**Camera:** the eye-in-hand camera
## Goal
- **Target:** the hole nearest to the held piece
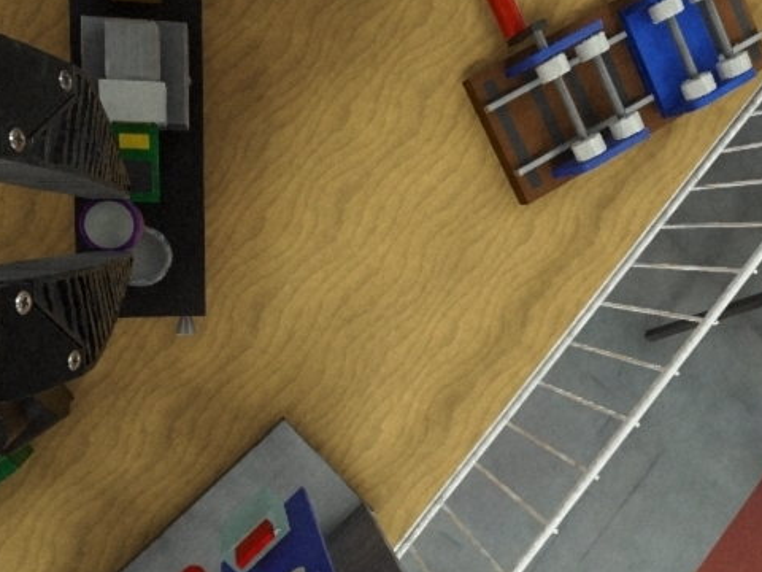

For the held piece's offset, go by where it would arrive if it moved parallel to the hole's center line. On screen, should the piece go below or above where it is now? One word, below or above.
below

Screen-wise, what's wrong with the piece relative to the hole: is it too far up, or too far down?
It's too far up on the screen.

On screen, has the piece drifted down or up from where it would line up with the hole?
Up

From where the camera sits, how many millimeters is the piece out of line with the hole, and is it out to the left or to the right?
3.6 mm, to the left

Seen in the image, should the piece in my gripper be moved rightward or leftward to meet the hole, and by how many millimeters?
Rightward, 3.6 mm

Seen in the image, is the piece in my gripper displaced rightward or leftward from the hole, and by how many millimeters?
Leftward, 3.6 mm
